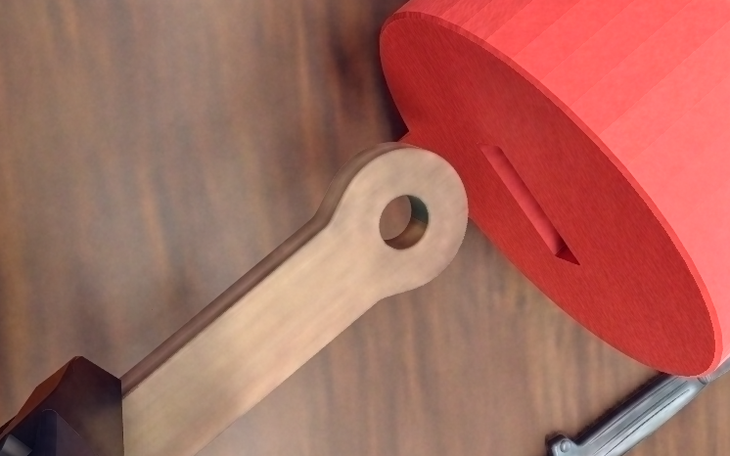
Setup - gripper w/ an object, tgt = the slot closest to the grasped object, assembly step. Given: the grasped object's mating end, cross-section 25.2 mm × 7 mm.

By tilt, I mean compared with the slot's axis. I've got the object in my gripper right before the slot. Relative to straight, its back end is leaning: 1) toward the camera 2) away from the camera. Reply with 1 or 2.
1

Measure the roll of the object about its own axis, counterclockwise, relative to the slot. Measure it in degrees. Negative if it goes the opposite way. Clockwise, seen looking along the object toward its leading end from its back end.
-8

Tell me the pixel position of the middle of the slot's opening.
(528, 204)

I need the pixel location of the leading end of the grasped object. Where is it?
(449, 172)

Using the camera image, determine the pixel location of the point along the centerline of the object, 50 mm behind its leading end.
(226, 359)

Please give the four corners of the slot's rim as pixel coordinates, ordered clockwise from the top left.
(475, 142), (499, 146), (581, 266), (554, 256)

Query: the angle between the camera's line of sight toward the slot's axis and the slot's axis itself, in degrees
73°

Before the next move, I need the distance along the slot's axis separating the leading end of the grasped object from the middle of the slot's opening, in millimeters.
6.8 mm

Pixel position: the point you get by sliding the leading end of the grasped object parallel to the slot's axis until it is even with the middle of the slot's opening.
(478, 147)
